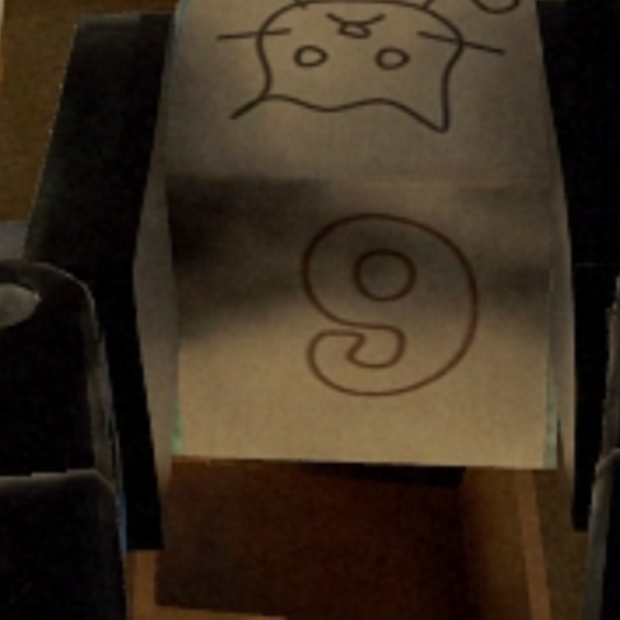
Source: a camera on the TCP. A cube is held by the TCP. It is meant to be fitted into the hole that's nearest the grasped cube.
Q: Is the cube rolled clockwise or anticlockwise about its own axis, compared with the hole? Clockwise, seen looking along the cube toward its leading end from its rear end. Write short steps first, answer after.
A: Across its leading end, its midline runs from (193, 325) to (557, 335)
Matched to the hole, that would run from (192, 339) to (556, 321)
So it's rolled about 6° clockwise
=> Clockwise
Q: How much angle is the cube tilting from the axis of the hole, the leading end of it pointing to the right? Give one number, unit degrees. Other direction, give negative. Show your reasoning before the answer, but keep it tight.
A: Leading end at (374, 330)
20 mm back along its center line: (368, 144)
If it were straight, that would be at (426, 148)
The difference has a component of 56.8 px to the left
At about 13.08 px/mm, that's 56.8 / 13.08 = 4.3 mm
Its rear end leans asin(4.3 / 20) = 12° that way, so its leading end points to the right
=> 12
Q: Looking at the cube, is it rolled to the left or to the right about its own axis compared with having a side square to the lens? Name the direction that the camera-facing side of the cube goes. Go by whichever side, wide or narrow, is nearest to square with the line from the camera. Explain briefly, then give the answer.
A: Across its leading end, its midline runs from (193, 325) to (557, 335)
Square to the camera, that would run from (192, 336) to (556, 324)
So it's rolled about 5° to the left
=> Left
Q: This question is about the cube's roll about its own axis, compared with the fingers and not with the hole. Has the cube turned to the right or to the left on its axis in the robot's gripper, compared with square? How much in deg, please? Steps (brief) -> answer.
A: Across its leading end, its midline runs from (193, 325) to (557, 335)
Square in the fingers, that would run from (192, 336) to (556, 324)
So it's rolled about 5° to the left
=> Left, 5°
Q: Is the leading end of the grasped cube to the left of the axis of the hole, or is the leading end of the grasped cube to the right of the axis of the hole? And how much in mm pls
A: Left, 0.5 mm
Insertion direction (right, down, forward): [-0.19, 0.78, 0.60]
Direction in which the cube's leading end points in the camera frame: [0.03, 0.80, 0.60]
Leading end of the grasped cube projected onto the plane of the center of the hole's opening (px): (333, 474)
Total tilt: 13°
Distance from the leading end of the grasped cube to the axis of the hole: 0.5 mm
